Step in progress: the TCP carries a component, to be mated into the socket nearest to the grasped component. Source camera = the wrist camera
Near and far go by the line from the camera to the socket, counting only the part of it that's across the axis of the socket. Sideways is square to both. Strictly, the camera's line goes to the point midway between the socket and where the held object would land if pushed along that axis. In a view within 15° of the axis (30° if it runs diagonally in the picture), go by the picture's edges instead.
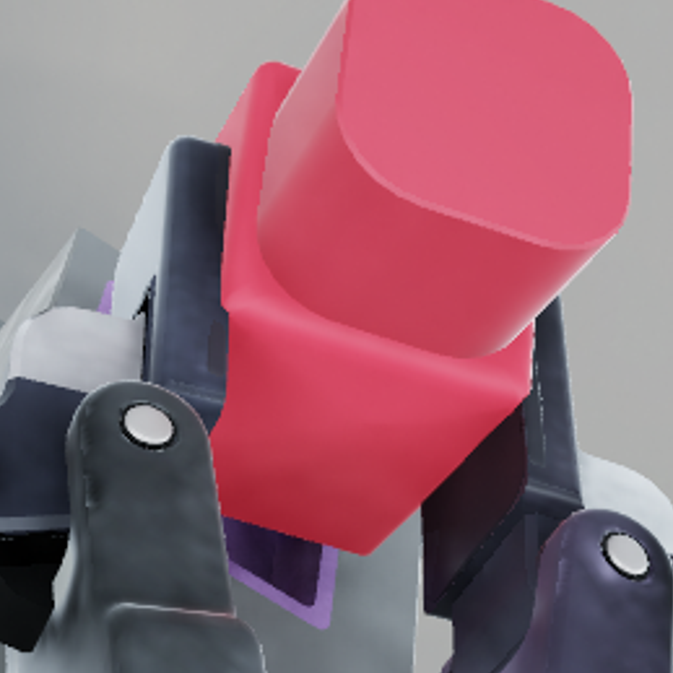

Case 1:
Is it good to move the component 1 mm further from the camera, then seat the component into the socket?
No. That move goes the wrong way. Tilt the component's back end 3° to the right and 22° further from the camera, pivoting on its leading end. Twist it 10° clockwise, as seen from its back end. Shift the component 1 mm nearer to the camera. Then guide it straight in.
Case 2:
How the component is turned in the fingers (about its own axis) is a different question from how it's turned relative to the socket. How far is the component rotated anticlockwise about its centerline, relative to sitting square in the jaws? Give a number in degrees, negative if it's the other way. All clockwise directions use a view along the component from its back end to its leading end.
-1
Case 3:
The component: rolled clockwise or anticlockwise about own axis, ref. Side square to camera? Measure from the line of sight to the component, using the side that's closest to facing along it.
anticlockwise
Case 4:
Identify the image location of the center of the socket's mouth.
(213, 446)
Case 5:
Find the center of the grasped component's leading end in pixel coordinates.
(257, 401)
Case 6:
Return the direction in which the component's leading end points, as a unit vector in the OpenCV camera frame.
[-0.29, 0.44, 0.85]
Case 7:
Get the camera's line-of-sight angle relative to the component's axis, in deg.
36
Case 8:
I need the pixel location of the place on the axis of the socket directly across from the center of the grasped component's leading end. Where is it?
(253, 402)
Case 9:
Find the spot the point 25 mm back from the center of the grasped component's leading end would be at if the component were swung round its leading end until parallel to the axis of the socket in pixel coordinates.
(392, 256)
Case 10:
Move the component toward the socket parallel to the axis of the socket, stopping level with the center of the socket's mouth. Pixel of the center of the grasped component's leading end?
(217, 445)
